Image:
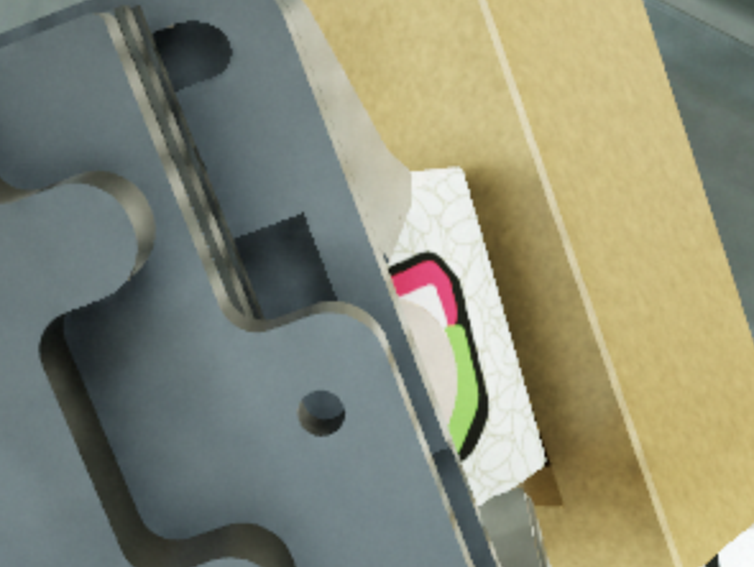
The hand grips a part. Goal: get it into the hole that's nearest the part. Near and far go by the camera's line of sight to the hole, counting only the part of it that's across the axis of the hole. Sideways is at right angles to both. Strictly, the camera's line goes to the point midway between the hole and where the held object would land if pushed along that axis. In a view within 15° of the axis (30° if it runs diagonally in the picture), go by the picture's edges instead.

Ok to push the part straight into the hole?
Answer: Not yet. Turn the part 5.0° counterclockwise, as seen from its rear end. Shift the part 5.3 mm toward the bottom of the picture and 7.5 mm to the far side. Then slide it straight in.
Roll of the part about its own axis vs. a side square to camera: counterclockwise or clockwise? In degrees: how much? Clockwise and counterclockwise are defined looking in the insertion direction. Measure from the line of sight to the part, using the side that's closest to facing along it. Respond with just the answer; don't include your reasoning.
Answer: Clockwise, 20.2°
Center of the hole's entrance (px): (448, 365)
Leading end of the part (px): (440, 318)
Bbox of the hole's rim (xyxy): [334, 206, 567, 507]
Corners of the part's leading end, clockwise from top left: (337, 177), (461, 164), (547, 464), (422, 453)
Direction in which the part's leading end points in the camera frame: [0.68, -0.39, 0.62]
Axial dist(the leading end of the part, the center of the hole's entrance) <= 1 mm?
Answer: No
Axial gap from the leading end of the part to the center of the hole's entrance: 3.3 mm
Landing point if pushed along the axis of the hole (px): (459, 307)
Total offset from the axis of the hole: 9.2 mm
